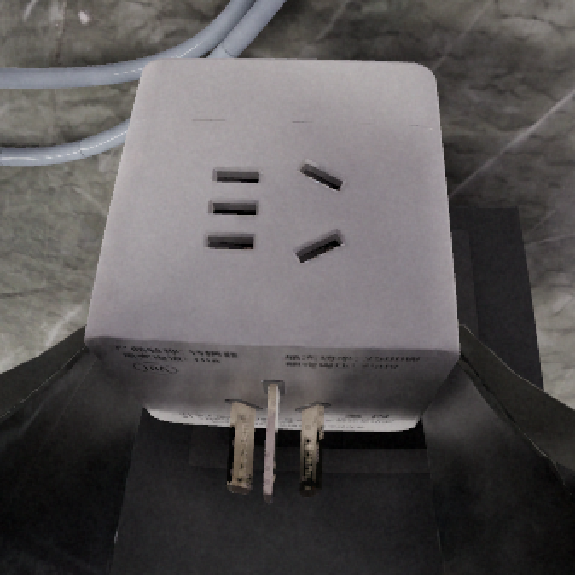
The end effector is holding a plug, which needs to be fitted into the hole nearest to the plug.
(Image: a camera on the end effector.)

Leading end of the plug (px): (288, 314)
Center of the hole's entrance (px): (341, 340)
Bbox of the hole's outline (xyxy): [215, 245, 462, 447]
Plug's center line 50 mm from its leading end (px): (279, 211)
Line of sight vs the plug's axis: 21 degrees
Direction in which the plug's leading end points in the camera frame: [-0.01, 0.52, 0.85]
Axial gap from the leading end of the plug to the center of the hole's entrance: 16.3 mm
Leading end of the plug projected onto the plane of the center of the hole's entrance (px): (293, 341)
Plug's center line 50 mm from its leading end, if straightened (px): (266, 188)
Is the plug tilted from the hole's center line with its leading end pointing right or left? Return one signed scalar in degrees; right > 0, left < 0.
-2
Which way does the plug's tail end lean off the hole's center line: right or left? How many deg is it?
Right, 2 degrees
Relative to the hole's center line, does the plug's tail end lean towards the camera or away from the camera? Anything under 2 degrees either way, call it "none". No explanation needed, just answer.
Towards
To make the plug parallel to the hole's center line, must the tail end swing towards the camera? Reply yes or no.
No
